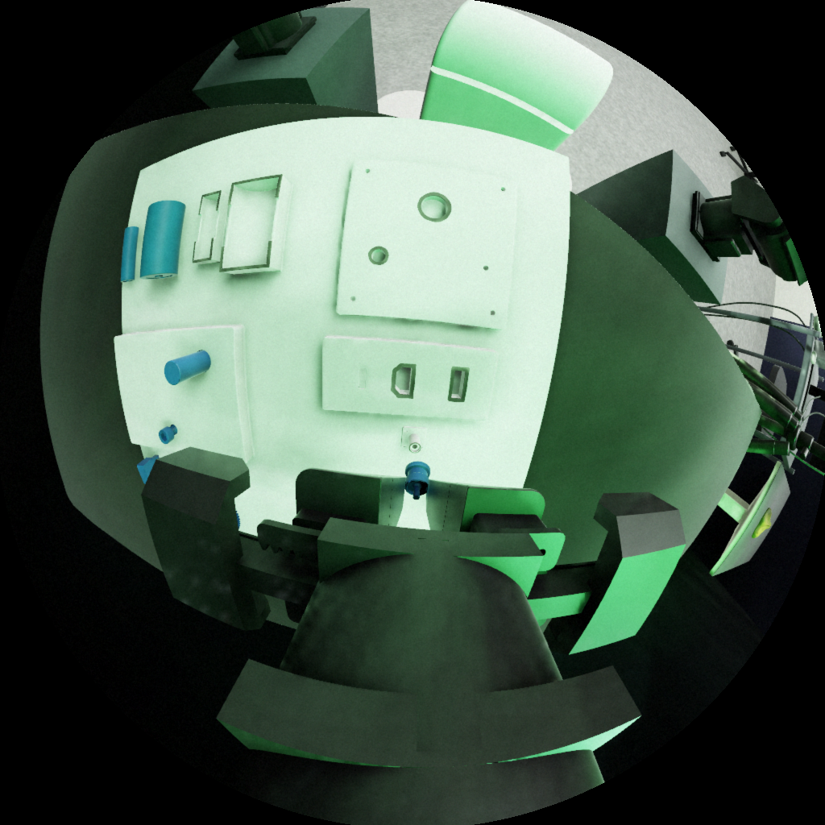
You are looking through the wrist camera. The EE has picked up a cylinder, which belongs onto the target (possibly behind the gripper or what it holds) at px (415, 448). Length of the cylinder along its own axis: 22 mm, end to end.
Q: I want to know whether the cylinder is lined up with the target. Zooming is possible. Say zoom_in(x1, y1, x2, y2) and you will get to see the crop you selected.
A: zoom_in(360, 410, 460, 510)
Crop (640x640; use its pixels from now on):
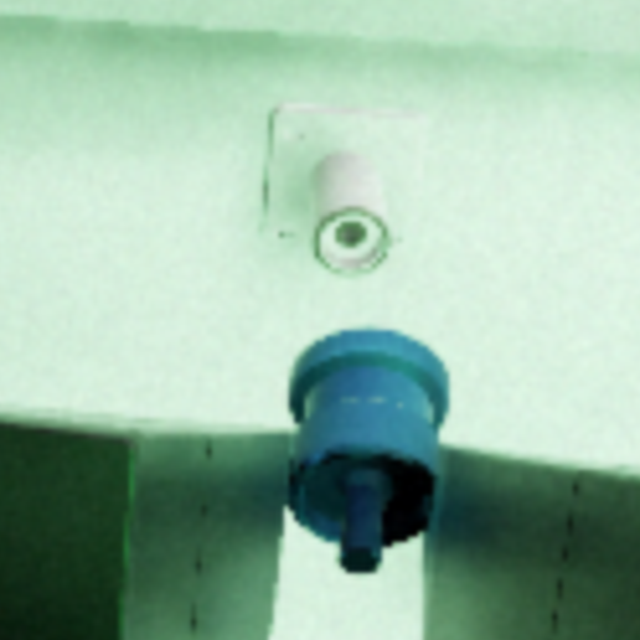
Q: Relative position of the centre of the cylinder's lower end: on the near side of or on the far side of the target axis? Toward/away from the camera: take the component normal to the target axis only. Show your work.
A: Leading end at (369, 381), target at (352, 243)
Gap along the axis ≈ 31.5 mm
Pushed straight on, it lands at (349, 228)
Its miss has a component of 15.9 px to the near side
Scale that way ≈ 8.29 px/mm
Offset = 15.9 / 8.29 = 1.9 mm
Answer: near side
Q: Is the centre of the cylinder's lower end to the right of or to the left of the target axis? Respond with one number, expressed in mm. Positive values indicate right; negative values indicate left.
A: -0.1
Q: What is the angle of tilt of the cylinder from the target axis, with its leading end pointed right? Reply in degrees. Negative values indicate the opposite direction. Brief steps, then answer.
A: Leading end at (369, 381)
20 mm back along its center line: (361, 545)
If it were straight, that would be at (386, 506)
The difference has a component of 30.5 px left
At about 12.05 px/mm, that's 30.5 / 12.05 = 2.5 mm
Its rear end leans asin(2.5 / 20) = 7° that way, so its leading end points right
Answer: 7
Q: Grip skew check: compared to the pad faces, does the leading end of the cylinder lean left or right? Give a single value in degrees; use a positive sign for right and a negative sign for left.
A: -1
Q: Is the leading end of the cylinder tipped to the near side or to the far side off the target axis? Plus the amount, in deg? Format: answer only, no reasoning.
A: 12 deg to the near side
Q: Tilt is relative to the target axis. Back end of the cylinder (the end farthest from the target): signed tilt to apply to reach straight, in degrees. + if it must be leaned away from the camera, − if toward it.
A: -12°
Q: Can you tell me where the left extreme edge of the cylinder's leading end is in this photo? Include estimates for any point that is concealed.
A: (290, 384)
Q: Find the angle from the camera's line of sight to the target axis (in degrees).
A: 27
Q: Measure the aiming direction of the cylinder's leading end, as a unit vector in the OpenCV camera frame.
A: [0.05, -0.54, 0.84]
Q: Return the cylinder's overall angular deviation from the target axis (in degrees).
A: 14
